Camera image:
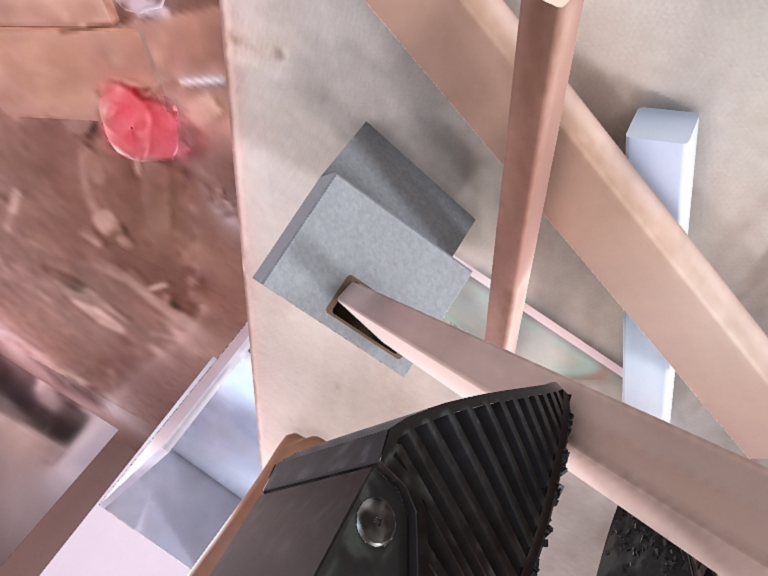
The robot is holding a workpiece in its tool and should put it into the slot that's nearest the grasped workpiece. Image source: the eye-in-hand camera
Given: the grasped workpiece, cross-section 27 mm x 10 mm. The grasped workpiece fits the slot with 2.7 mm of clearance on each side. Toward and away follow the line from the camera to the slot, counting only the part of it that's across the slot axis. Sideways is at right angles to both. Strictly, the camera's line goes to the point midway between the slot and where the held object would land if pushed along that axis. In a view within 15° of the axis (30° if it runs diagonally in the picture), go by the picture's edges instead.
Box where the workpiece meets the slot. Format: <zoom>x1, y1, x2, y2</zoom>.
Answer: <zoom>290, 210, 490, 410</zoom>
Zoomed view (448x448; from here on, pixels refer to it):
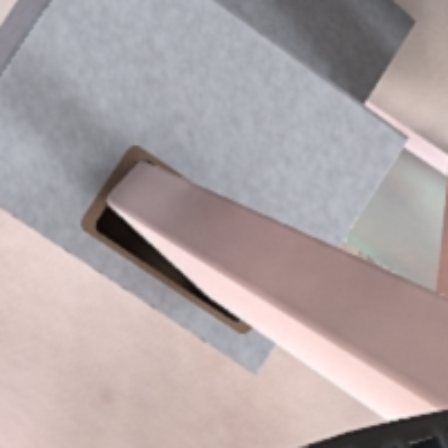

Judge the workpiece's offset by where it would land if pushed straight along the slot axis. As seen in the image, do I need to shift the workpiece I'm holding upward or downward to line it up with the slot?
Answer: downward

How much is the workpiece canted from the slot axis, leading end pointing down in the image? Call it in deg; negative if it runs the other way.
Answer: -2

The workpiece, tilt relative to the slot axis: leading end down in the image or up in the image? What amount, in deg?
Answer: 2 degrees up

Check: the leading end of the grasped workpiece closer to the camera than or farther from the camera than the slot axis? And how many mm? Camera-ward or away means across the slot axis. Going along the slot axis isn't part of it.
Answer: 3.3 mm closer

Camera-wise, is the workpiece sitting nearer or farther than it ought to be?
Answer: nearer

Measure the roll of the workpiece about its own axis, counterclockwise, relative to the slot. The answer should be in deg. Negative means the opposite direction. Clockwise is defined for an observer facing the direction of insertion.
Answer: -9

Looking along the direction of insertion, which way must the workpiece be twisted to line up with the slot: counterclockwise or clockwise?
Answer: counterclockwise

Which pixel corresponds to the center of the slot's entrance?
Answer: (190,240)

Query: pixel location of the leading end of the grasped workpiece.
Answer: (177,229)

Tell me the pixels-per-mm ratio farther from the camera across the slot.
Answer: 5.4

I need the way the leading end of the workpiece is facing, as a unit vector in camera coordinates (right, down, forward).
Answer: [-0.25, -0.10, 0.96]

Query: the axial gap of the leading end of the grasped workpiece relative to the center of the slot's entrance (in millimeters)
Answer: 1.3

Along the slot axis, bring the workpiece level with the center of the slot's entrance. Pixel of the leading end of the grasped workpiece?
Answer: (175,229)
